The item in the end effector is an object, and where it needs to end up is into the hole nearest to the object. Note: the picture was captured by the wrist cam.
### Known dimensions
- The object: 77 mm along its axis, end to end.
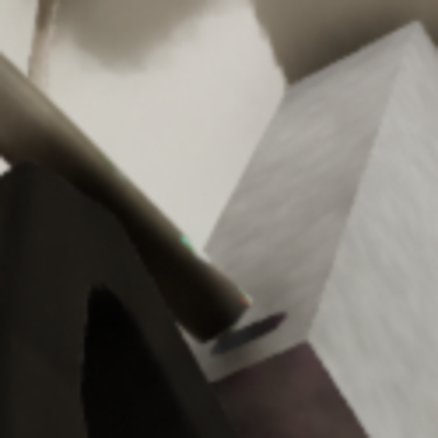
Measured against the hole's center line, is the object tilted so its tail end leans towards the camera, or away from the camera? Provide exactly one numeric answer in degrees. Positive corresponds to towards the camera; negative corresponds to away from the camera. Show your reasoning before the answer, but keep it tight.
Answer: If it were straight, the object would be seen about 72° from end-on
It's seen about 72° from end-on
Its tail end leans 72 - 72 = 0°
=> 0
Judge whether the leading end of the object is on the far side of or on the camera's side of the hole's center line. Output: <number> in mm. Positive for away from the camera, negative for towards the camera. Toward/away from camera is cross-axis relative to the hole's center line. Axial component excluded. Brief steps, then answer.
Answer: Leading end at [231, 327], hole at [248, 333]
Gap along the axis ≈ 0.1 mm
Pushed straight in, it lands at [232, 328]
Its miss has a component of 13.5 px away from the camera
Scale that way ≈ 3.21 px/mm
Offset = 13.5 / 3.21 = 4.2 mm
=> +4.2
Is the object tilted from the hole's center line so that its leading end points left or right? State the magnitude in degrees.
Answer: Right, 15°
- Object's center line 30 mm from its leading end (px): [20, 134]
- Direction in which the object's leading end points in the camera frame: [0.73, 0.68, 0.05]
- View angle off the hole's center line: 71°
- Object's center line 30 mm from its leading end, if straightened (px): [77, 85]
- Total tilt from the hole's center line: 15°
